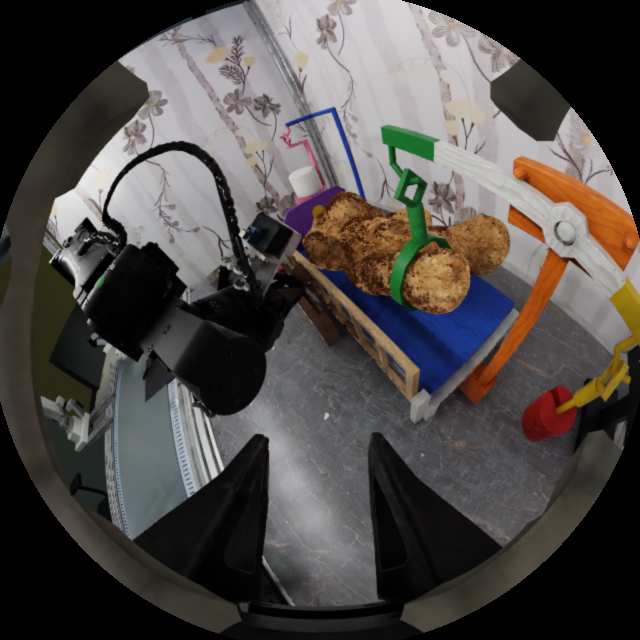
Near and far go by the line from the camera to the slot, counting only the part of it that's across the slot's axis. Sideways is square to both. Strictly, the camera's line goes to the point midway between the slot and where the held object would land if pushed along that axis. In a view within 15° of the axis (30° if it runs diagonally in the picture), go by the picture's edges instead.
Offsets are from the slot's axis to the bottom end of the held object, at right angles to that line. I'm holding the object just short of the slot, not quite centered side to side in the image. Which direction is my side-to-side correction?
Leftward.
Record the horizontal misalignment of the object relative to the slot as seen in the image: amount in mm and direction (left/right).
5.3 mm right
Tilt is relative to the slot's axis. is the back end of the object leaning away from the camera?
no
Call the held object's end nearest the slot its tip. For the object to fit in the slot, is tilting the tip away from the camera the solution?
No
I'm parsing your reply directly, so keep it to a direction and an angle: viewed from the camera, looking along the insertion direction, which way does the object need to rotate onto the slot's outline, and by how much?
clockwise 11°
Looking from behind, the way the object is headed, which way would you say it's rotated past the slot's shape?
Counterclockwise.
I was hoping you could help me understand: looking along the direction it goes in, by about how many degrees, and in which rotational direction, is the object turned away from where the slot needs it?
11° counterclockwise
